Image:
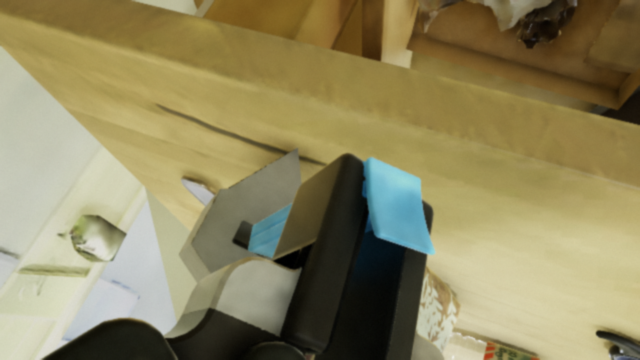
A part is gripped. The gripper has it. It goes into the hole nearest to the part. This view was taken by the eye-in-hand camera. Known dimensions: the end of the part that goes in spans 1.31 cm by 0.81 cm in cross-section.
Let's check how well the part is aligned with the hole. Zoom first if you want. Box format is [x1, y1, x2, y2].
[180, 190, 320, 330]
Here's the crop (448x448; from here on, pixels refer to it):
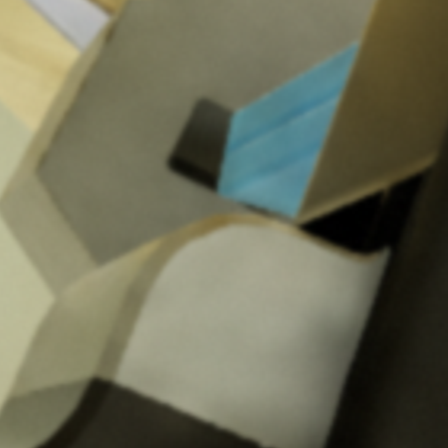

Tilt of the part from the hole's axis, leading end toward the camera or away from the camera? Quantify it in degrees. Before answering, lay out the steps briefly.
If it were straight, the part would be seen about 18° from end-on
It's seen about 28° from end-on
Its back end leans 28 - 18 = 10° away from the camera, so its leading end points toward the camera
Answer: Toward, 10°

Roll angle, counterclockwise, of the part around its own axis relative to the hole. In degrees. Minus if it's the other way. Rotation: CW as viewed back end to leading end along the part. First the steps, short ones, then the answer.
Across its leading end, its midline runs from (279, 215) to (294, 131)
Matched to the hole, that would run from (270, 211) to (302, 134)
So it's rolled about 12° counterclockwise
Answer: 12

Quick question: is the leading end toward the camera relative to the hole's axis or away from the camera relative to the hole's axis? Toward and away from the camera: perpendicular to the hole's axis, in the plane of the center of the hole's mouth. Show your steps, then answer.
Leading end at (286, 172), hole at (238, 158)
Gap along the axis ≈ 24.6 mm
Pushed straight in, it lands at (221, 198)
Its miss has a component of 31.1 px toward the camera
Scale that way ≈ 9.01 px/mm
Offset = 31.1 / 9.01 = 3.5 mm
Answer: Toward

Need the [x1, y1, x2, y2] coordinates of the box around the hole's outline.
[164, 94, 308, 222]

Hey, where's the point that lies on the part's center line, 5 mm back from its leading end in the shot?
(310, 161)

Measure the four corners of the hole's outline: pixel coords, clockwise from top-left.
(199, 94), (308, 150), (276, 222), (164, 166)

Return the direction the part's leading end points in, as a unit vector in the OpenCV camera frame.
[-0.52, 0.32, 0.79]

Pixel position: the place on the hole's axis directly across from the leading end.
(305, 126)
